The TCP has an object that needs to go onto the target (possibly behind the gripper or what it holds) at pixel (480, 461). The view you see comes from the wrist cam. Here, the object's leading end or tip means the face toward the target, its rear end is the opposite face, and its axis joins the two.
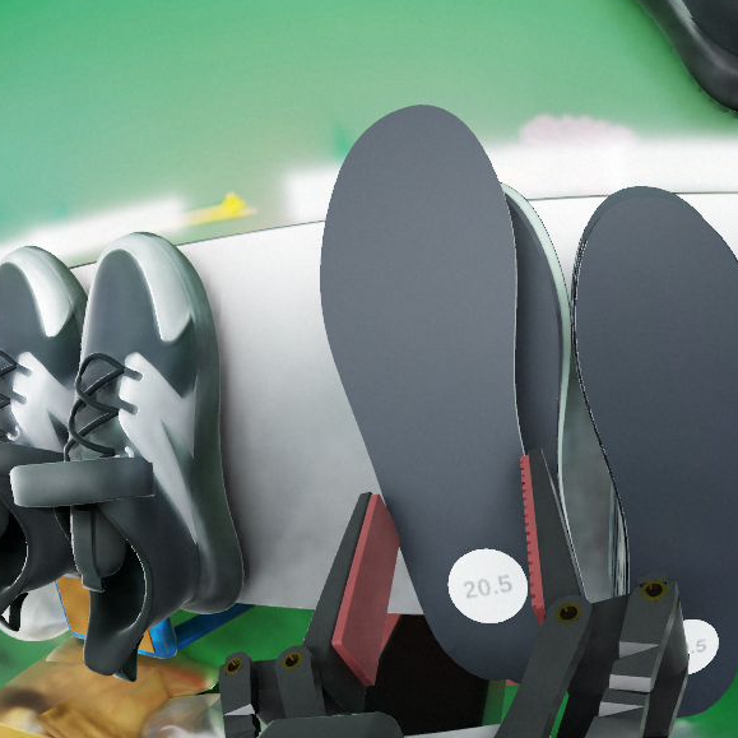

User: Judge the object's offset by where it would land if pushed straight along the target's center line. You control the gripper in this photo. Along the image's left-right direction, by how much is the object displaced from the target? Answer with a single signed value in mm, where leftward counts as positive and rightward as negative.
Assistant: +15.5 mm

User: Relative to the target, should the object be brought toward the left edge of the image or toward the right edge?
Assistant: It should be brought toward the right edge.

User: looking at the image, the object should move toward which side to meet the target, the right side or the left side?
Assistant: the right side

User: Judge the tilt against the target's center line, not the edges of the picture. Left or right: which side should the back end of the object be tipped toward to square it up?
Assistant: Right

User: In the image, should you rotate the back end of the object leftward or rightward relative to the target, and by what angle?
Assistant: Rightward, 2°

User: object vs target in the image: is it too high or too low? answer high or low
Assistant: high

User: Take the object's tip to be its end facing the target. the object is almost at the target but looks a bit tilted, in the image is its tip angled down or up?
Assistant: its tip is angled down.

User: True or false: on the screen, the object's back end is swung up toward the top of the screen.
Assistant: True

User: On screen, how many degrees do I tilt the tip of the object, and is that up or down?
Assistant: 7°, up
